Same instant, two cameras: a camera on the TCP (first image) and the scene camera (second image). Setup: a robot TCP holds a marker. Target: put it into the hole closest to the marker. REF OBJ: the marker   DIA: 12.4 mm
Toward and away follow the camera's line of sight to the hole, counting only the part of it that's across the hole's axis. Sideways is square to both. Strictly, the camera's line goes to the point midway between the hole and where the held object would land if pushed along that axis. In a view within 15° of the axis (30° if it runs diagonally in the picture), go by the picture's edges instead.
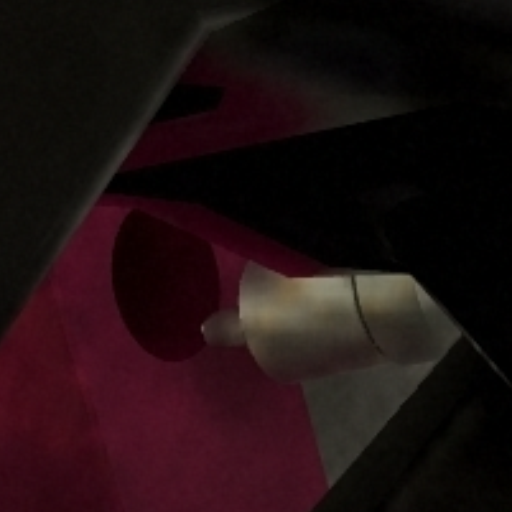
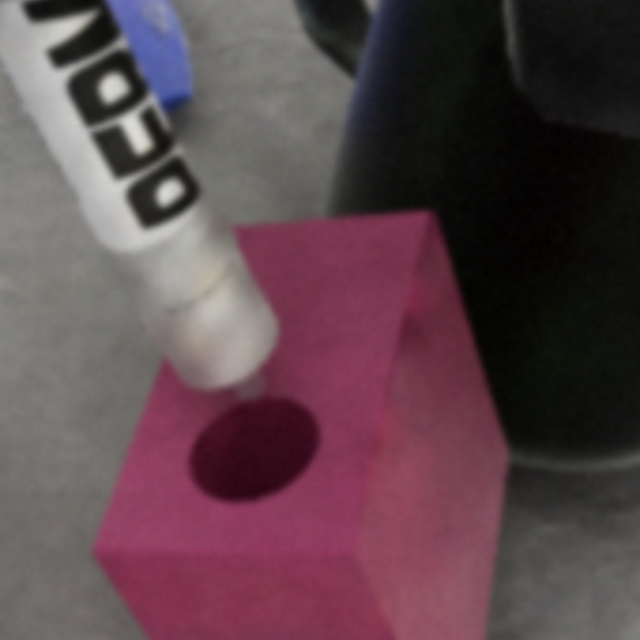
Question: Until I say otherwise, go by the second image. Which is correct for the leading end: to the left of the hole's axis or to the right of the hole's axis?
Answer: right

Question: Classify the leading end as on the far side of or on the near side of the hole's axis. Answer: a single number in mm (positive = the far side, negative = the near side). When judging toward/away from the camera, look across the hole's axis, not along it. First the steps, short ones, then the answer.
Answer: The second image: leading end at (256, 395), hole at (253, 448)
The first image: leading end at (206, 334), hole at (168, 280)
Let g be the gap along the axis, d the offset away from the second image's camera, and s the offset to the right in the second image
s ≈ 2.6 mm
In the second image it looks 4.8 mm out along the axis: 0.74 g + 0.68 d - 0.01 s = 4.8
In the first image it looks 5.2 mm across the axis (down is positive): 0.76 d + 0.65 s = 5.2
Solving: g = 2.3 mm, d = 4.6 mm
=> 4.6

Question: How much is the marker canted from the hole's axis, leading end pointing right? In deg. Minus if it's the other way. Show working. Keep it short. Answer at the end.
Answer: Leading end at (256, 395)
30 mm back along its center line: (129, 177)
If it were straight, that would be at (156, 163)
The difference has a component of 30.9 px left
At about 10.83 px/mm, that's 30.9 / 10.83 = 2.9 mm
Its back end leans asin(2.9 / 30) = 6° that way, so its leading end points right
=> 6
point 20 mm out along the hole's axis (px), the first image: (358, 247)
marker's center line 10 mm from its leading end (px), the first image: (302, 312)
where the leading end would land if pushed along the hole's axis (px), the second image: (263, 410)
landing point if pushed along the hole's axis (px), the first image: (185, 336)
